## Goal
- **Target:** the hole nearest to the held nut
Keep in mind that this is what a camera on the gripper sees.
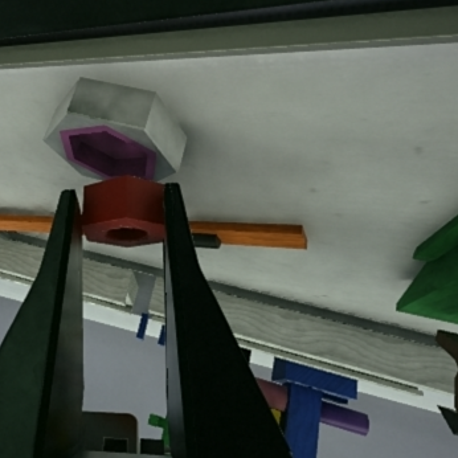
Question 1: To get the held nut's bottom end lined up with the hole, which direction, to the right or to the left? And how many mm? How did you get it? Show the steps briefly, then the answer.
Leading end at x=127, y=195, hole at x=108, y=156
Gap along the axis ≈ 14.9 mm
Pushed straight in, it lands at x=138, y=157
Its miss has a component of 29.3 px to the right
Scale that way ≈ 2.79 px/mm
Offset = 29.3 / 2.79 = 10.5 mm
Answer: left, 10.5 mm
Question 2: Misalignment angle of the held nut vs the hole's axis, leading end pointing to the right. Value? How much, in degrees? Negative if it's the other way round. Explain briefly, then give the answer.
Leading end at x=127, y=195
10 mm back along its center line: x=127, y=223
If it were straight, that would be at x=119, y=221
The difference has a component of 7.9 px to the right
At about 3.04 px/mm, that's 7.9 / 3.04 = 2.6 mm
Its rear end leans asin(2.6 / 10) = 15° that way, so its leading end points to the left
Answer: -15
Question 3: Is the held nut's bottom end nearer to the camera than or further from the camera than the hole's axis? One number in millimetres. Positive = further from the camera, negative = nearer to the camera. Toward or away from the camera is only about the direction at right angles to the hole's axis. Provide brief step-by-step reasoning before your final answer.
Leading end at x=127, y=195, hole at x=108, y=156
Gap along the axis ≈ 14.9 mm
Pushed straight in, it lands at x=138, y=157
Its miss has a component of 7.7 px nearer to the camera
Scale that way ≈ 1.33 px/mm
Offset = 7.7 / 1.33 = 5.8 mm
Answer: -5.8
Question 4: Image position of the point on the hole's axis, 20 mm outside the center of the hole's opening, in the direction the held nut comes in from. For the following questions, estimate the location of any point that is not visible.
x=91, y=205
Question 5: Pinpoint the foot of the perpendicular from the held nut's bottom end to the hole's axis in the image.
x=96, y=192
